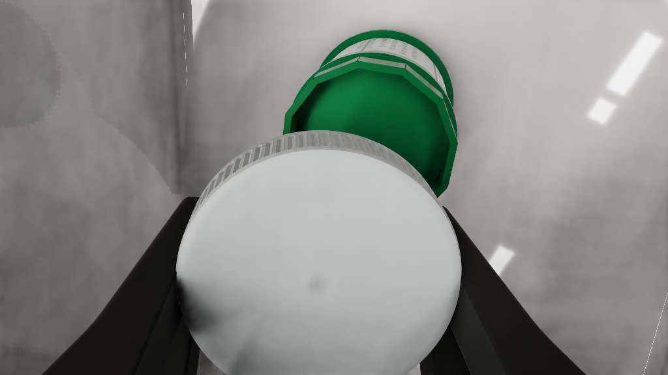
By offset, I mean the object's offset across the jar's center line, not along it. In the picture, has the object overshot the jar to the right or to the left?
It has overshot to the left.

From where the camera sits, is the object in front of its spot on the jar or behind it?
behind

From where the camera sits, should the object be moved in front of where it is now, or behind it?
in front

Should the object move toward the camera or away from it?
toward

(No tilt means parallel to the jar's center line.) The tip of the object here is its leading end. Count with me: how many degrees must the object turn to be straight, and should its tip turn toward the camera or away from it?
5 degrees, toward the camera.

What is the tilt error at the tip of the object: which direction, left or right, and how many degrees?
Left, 11°

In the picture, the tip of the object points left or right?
left

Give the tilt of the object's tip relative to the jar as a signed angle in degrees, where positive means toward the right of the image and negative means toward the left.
-11°
